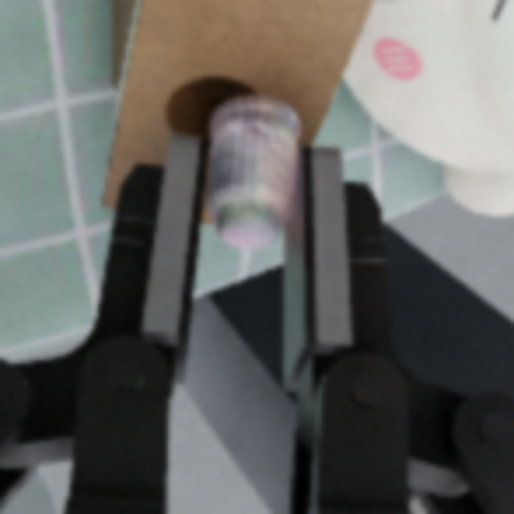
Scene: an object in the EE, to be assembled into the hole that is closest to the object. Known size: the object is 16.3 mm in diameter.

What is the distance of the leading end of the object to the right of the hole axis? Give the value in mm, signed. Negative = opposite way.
+7

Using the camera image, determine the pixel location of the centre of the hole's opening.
[215, 114]

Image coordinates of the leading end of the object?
[255, 122]

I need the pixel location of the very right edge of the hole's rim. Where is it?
[265, 113]

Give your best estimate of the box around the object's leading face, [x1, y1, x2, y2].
[210, 92, 299, 150]

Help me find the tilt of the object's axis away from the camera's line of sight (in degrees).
49.4 deg

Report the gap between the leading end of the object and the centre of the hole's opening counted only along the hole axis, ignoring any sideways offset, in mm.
3 mm

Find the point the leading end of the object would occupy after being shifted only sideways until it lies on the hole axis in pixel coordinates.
[215, 125]

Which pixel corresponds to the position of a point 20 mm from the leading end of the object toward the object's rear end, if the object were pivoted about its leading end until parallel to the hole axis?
[258, 207]

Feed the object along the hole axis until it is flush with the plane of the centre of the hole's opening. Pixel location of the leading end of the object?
[254, 111]
